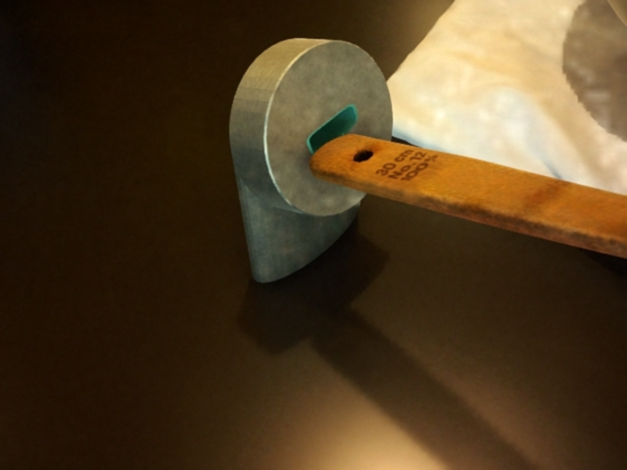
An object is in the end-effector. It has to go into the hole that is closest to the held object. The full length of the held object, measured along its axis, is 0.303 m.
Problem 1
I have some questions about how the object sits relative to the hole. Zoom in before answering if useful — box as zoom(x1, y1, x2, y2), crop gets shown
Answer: zoom(230, 30, 570, 370)
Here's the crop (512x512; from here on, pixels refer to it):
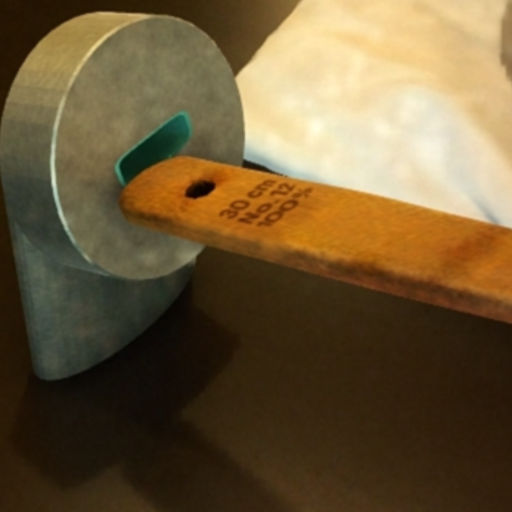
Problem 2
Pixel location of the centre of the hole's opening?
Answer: x=155, y=150
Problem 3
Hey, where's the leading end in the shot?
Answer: x=142, y=186
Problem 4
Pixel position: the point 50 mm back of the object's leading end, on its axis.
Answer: x=309, y=224
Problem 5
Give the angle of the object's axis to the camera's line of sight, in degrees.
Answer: 44°
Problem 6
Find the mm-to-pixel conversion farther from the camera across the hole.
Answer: 3.1
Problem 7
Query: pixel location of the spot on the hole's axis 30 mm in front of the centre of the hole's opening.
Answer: x=251, y=165
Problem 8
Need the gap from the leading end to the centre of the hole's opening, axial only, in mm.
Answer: 2.1 mm
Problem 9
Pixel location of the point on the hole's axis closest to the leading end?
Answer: x=161, y=151
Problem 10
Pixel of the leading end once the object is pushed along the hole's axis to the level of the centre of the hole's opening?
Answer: x=136, y=185
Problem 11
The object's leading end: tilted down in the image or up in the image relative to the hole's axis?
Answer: up
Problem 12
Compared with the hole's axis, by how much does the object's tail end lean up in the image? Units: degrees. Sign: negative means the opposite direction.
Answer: -2
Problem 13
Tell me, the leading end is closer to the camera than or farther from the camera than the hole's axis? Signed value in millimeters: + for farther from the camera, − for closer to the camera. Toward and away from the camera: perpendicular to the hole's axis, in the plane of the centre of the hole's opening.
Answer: -4.3
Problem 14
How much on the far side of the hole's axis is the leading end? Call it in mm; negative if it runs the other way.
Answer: -4.3
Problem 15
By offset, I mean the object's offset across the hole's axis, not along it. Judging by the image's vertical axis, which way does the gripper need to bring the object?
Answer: Up
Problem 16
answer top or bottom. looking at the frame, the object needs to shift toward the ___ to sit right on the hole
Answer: top
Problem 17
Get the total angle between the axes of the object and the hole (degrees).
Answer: 2°
